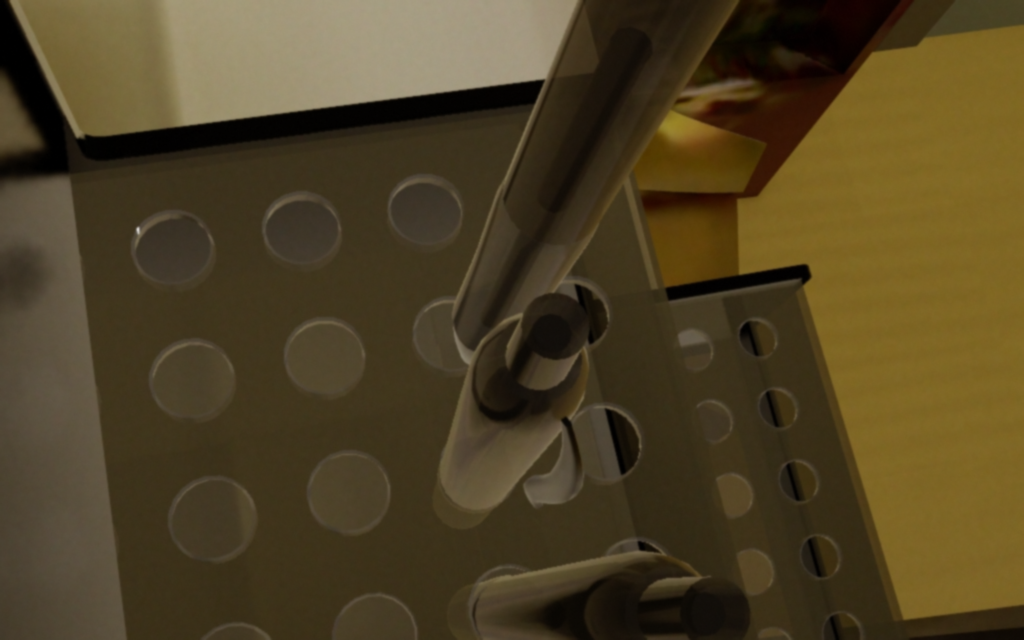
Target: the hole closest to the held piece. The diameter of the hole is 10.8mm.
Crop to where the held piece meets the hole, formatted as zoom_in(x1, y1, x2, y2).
zoom_in(350, 270, 580, 500)
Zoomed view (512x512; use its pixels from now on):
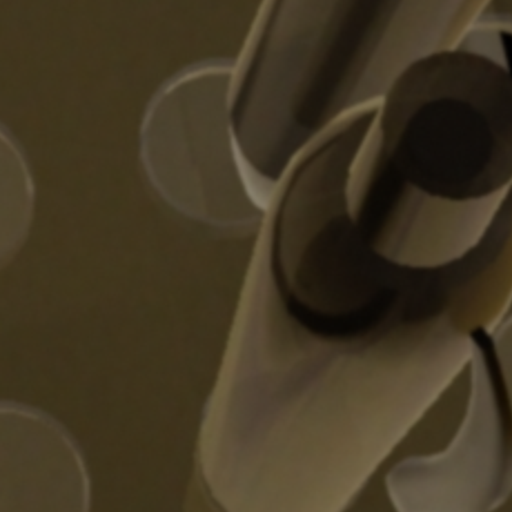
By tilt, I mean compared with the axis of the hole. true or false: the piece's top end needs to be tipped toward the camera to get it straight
true
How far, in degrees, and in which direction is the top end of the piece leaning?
3° to the right
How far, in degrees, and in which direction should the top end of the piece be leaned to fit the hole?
3° to the left
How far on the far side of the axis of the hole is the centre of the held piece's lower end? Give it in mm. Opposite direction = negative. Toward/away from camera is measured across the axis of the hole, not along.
-3.7
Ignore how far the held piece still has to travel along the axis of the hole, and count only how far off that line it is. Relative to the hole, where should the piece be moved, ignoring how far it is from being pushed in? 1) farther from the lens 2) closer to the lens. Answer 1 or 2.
1
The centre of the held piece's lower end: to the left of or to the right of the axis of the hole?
Right
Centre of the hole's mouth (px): (228, 141)
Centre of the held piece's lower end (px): (272, 189)
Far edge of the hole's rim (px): (249, 67)
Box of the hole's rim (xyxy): [146, 65, 308, 219]
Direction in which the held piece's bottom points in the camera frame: [-0.18, 0.32, 0.93]
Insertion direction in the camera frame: [-0.12, 0.30, 0.95]
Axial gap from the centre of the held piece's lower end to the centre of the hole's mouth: 4.4 mm
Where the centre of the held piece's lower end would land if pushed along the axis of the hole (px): (266, 206)
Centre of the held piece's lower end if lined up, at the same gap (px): (232, 122)
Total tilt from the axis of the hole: 4°
